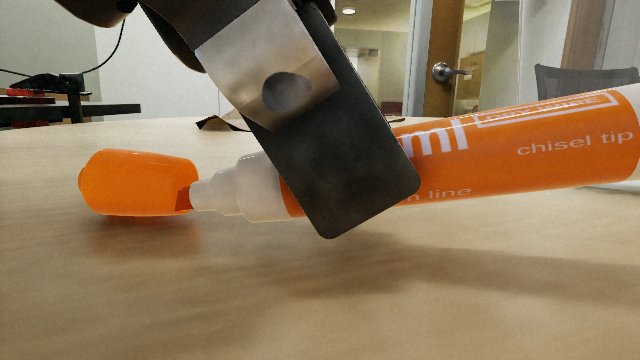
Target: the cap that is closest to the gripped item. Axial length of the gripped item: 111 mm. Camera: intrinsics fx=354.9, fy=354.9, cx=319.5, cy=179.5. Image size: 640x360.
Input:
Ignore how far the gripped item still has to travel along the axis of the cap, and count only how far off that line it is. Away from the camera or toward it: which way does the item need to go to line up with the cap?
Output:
away

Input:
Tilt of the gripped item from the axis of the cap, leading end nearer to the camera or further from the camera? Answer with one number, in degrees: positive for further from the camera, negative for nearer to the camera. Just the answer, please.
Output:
3.8

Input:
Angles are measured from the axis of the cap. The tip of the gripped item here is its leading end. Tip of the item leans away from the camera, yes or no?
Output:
Yes

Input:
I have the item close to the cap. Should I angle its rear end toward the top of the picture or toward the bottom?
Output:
Bottom

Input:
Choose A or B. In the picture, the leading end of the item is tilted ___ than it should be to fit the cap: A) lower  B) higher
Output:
A

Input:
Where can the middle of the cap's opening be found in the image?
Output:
[186, 186]

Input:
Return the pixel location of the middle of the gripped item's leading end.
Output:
[176, 203]

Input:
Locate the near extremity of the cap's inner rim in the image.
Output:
[172, 185]

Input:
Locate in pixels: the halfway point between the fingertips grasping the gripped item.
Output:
[372, 195]

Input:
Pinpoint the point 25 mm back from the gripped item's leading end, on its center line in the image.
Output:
[273, 189]

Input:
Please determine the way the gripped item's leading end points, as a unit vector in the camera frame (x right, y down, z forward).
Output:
[-0.97, 0.14, 0.19]

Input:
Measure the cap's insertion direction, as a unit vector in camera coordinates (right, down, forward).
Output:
[-0.99, -0.06, 0.15]

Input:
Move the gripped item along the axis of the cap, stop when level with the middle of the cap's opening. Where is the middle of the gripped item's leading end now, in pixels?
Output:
[170, 203]

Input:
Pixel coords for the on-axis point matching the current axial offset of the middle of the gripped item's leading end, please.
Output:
[192, 186]

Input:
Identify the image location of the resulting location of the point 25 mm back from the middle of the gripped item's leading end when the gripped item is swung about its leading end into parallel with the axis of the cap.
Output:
[275, 210]
